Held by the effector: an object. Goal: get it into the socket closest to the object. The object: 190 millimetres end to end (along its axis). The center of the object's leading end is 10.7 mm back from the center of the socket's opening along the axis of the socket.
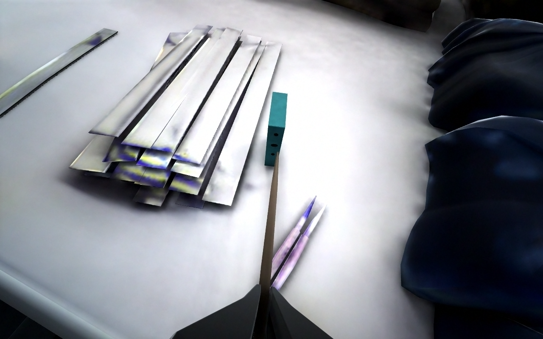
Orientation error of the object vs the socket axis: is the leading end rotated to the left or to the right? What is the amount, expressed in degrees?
0 deg
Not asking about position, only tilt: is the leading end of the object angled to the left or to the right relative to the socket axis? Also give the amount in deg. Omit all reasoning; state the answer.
0 deg
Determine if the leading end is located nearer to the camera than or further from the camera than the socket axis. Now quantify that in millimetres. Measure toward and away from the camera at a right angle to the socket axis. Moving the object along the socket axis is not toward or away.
Nearer, 3.5 mm
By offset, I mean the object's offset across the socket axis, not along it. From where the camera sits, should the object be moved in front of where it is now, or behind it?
behind
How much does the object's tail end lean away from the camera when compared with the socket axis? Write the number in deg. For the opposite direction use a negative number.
0
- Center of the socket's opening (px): (274, 145)
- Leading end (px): (277, 152)
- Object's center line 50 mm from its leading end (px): (272, 203)
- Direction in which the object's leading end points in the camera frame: [0.10, -0.88, 0.47]
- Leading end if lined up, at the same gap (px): (273, 154)
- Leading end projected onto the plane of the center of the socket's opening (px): (278, 143)
